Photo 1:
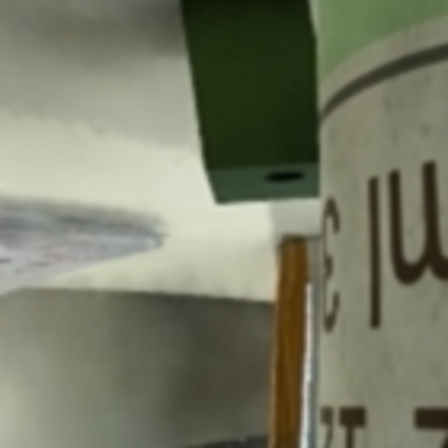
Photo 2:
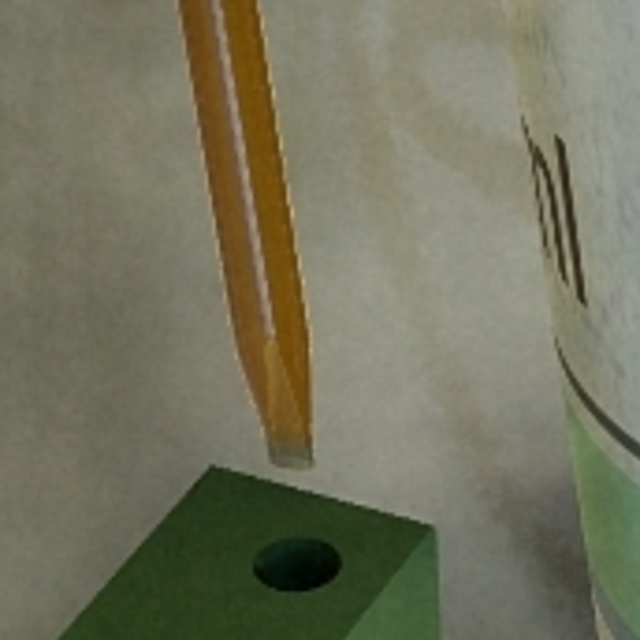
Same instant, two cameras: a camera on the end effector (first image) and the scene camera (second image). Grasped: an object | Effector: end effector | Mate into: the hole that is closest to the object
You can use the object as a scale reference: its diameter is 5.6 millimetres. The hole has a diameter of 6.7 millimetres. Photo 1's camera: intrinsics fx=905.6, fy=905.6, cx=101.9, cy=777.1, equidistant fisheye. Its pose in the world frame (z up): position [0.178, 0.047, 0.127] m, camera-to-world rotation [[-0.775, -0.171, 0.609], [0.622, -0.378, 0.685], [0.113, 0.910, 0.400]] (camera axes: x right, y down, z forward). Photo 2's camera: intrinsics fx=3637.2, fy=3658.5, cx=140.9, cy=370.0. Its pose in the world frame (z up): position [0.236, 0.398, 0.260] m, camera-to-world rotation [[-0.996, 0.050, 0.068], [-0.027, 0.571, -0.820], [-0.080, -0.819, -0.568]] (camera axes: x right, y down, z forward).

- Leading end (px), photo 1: [294, 234]
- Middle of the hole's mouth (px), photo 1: [284, 176]
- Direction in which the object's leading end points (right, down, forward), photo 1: [0.02, -0.93, -0.37]
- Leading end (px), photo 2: [292, 463]
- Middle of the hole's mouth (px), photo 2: [296, 564]
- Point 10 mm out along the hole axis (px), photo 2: [289, 456]
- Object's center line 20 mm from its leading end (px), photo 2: [252, 218]
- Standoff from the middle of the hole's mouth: 10 mm
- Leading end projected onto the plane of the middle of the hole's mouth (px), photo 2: [299, 569]
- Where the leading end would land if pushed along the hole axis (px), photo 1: [287, 177]
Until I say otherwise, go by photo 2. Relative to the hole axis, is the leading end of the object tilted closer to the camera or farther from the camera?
Closer
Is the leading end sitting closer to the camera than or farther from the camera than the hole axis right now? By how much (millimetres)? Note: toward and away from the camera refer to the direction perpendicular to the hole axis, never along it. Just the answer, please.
1 mm closer
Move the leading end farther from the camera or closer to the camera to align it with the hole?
Farther
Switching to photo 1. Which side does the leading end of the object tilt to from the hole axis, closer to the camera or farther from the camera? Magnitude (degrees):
4° farther
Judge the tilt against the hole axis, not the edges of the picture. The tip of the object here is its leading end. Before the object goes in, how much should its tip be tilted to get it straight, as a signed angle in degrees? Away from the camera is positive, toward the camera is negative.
-4°
